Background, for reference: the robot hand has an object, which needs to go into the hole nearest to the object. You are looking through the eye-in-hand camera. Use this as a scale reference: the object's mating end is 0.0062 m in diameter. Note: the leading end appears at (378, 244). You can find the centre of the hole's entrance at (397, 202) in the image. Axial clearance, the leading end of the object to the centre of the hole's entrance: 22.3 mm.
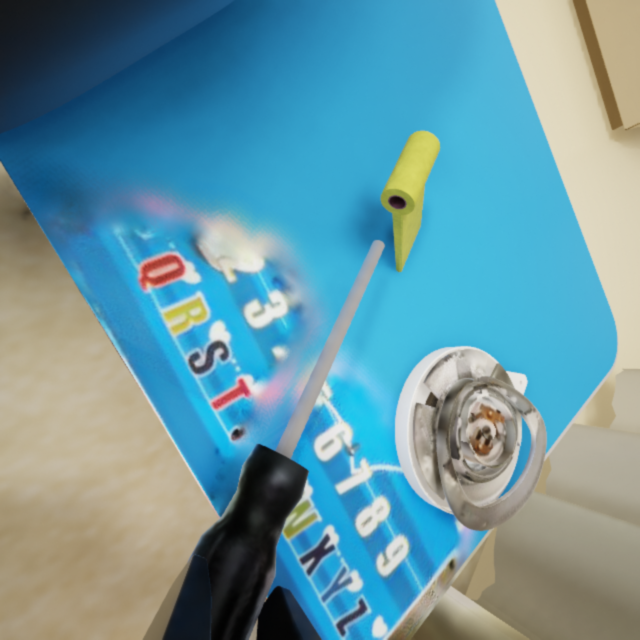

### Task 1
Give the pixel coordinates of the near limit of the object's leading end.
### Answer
(380, 240)

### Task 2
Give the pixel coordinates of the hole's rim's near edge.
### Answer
(399, 197)

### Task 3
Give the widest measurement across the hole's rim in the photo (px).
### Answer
16 px

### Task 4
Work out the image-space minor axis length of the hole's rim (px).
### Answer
11 px

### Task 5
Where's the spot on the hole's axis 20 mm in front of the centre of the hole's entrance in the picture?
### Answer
(382, 234)

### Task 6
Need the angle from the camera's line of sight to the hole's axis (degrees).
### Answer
50°

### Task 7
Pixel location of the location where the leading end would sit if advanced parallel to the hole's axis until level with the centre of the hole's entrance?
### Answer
(394, 209)

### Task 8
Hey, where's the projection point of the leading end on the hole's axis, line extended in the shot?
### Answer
(381, 237)

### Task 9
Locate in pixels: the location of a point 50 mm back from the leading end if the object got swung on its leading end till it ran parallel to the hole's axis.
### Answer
(338, 333)

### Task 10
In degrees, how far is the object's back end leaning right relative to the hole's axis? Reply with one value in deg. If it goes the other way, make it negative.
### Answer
0

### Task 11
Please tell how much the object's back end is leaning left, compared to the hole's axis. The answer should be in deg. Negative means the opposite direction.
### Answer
0

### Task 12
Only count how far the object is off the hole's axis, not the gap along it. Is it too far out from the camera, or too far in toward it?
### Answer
Too far out from the camera, 6 mm.

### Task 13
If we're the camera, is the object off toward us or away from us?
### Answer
away from us

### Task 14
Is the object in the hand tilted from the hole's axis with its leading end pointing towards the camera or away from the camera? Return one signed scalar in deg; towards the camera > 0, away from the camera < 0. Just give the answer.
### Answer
-9
